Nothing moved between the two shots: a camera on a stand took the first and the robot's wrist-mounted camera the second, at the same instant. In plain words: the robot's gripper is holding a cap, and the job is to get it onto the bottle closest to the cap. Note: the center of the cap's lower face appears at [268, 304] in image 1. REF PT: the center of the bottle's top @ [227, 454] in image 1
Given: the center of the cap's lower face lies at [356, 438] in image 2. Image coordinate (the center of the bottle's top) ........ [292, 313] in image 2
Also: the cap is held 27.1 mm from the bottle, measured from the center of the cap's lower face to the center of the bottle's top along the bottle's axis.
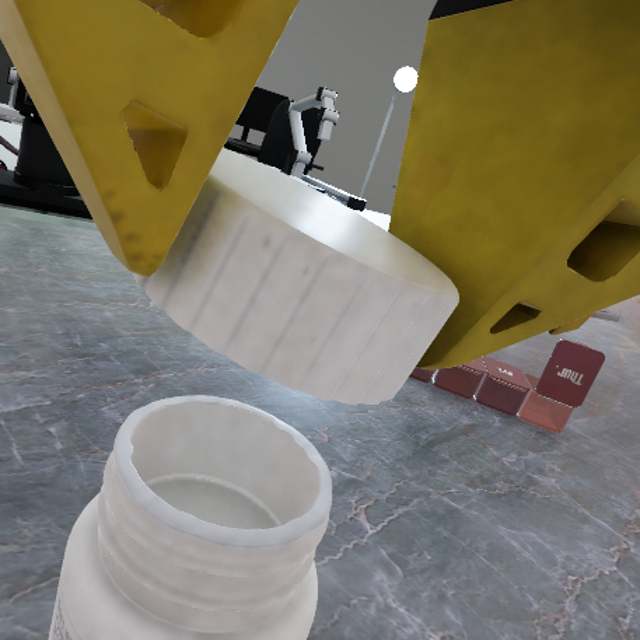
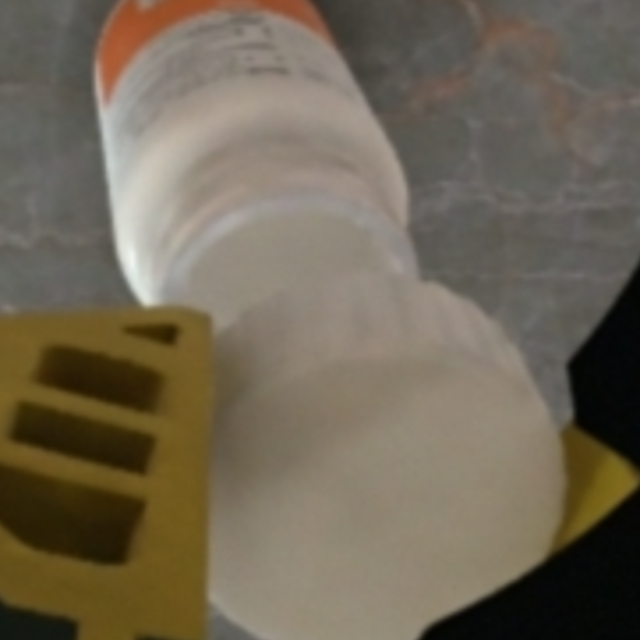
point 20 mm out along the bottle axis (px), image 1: [262, 344]
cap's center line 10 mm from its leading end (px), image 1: [302, 242]
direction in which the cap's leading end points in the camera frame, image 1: [-0.45, 0.83, 0.34]
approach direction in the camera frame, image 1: [-0.28, 0.91, 0.32]
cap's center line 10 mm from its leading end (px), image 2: [367, 488]
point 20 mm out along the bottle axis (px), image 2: [322, 408]
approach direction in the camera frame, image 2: [-0.19, -0.62, 0.76]
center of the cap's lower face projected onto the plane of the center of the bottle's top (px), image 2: [311, 305]
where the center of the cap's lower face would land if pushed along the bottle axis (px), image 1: [219, 461]
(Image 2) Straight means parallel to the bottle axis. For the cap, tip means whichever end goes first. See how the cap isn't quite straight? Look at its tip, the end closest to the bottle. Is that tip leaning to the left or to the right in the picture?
Right
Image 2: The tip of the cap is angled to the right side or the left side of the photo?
It is angled to the right side.
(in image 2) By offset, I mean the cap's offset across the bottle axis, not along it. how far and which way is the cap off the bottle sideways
2.7 mm right
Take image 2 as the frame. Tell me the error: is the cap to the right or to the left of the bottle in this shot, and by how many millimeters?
To the right, 2.7 millimeters
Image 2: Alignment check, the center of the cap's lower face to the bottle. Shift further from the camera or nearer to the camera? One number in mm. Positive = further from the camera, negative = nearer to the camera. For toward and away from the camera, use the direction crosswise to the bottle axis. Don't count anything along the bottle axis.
0.3
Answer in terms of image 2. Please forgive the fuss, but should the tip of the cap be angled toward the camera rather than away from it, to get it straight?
Yes
